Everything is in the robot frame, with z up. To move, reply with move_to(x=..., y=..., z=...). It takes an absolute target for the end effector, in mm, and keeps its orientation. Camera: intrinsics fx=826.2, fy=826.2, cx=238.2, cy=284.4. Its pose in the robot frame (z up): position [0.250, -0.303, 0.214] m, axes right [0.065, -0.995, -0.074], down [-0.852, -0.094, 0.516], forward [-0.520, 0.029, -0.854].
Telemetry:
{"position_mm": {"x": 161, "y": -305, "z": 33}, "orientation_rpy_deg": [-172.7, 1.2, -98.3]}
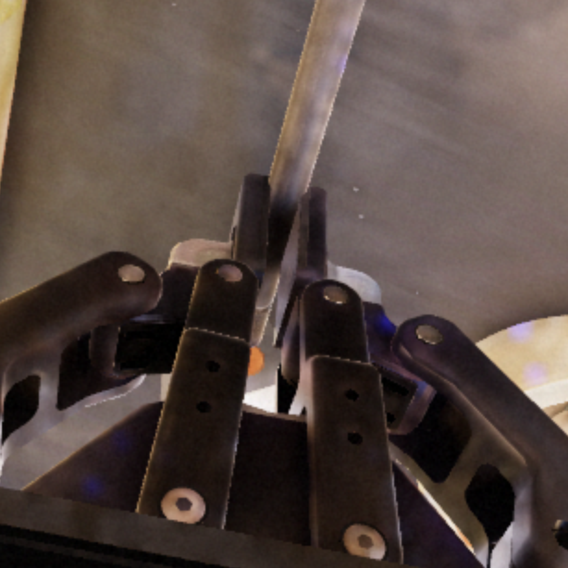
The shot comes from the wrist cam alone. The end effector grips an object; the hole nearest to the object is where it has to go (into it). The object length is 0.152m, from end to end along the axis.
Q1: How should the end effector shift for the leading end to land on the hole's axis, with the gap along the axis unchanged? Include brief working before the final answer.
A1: Now at {"x": 161, "y": -305, "z": 33}
Move by {"x": -1, "y": 1, "z": 5}
x: 161 - 1 = 160
y: -305 + 1 = -304
z: 33 + 5 = 38
So: move_to(x=160, y=-304, z=38)
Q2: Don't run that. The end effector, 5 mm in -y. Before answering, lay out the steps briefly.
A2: Now at {"x": 161, "y": -305, "z": 33}
Move by {"x": 0, "y": -5, "z": 0}
x: 161 + 0 = 161
y: -305 - 5 = -310
z: 33 + 0 = 33
So: move_to(x=161, y=-310, z=33)
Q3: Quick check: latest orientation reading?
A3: [-172.7, 1.2, -98.3]
